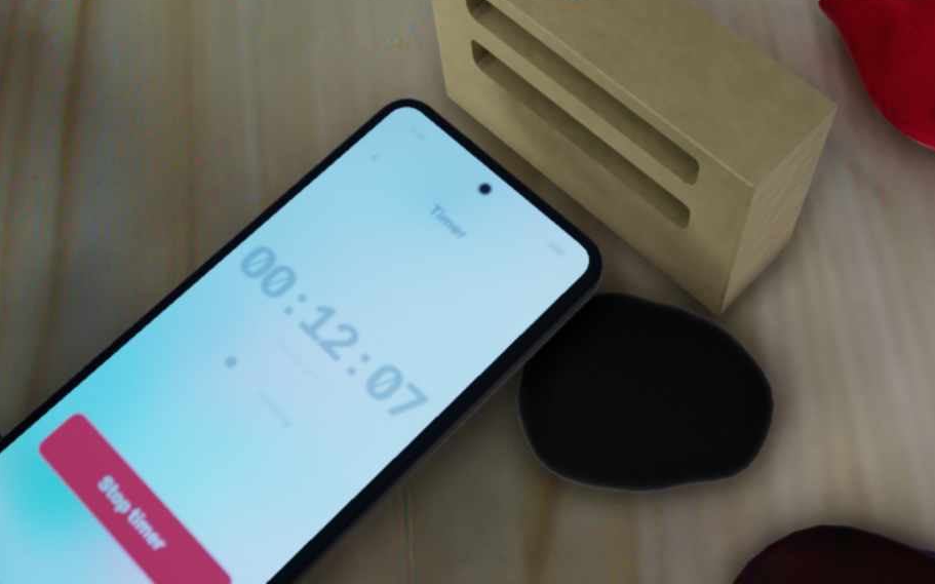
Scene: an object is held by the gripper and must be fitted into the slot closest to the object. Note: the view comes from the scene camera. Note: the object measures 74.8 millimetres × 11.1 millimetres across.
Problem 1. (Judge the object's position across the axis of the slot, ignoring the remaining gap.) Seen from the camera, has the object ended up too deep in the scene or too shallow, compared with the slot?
Too deep
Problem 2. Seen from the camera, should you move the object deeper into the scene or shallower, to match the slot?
Shallower
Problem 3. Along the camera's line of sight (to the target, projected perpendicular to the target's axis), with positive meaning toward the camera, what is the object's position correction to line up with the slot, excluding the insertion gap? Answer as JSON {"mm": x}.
{"mm": 1.5}
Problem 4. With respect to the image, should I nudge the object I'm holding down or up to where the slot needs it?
down
